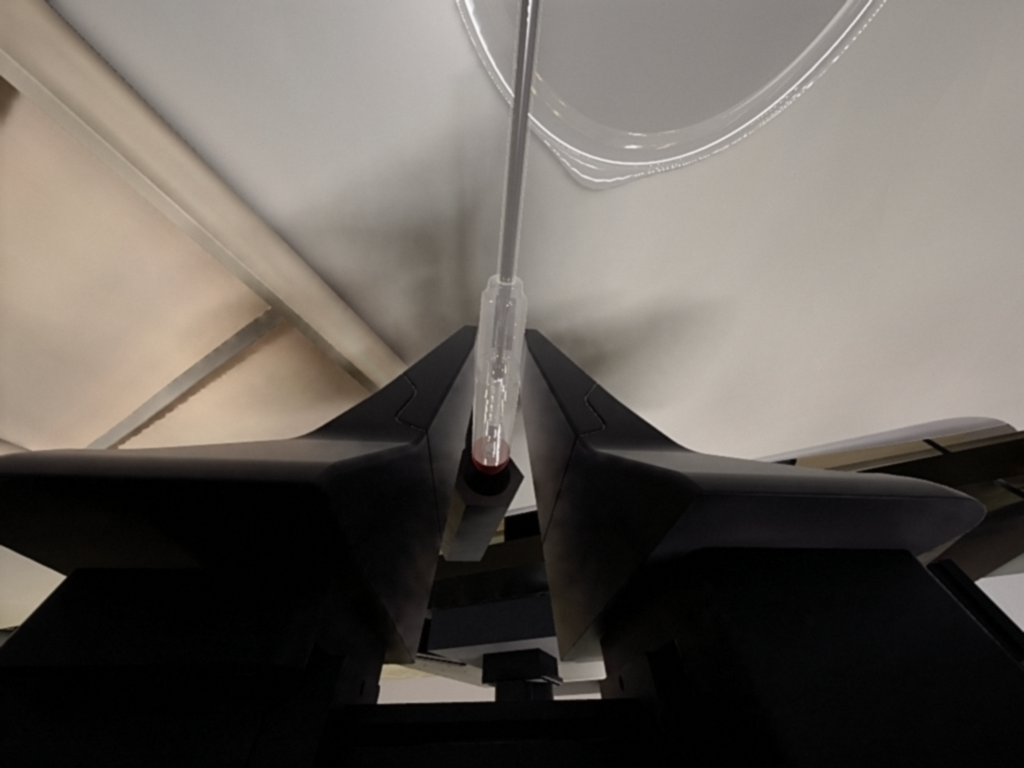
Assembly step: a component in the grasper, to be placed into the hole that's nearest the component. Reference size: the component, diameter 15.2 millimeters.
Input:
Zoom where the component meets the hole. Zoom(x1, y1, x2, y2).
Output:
zoom(400, 360, 570, 530)
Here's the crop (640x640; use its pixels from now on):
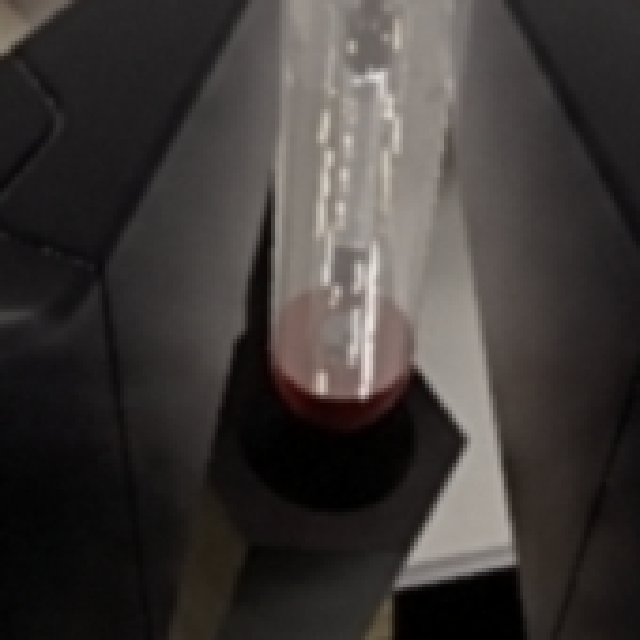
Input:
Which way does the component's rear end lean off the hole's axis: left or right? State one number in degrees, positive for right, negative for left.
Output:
-10
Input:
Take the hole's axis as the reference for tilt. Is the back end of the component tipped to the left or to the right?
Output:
left
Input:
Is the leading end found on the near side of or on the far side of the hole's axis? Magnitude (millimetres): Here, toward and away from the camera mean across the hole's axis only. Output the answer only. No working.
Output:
3.4 mm to the far side
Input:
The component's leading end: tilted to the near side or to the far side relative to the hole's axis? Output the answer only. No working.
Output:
far side
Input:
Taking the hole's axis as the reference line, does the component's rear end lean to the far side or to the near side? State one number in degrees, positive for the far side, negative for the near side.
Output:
-3
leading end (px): (338, 387)
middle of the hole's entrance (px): (327, 427)
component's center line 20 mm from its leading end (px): (349, 267)
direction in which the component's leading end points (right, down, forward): [-0.10, 0.76, 0.65]
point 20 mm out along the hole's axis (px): (371, 314)
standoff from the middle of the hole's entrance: 2.7 mm
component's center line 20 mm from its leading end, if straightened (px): (384, 271)
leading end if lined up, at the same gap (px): (332, 413)
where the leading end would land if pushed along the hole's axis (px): (333, 401)
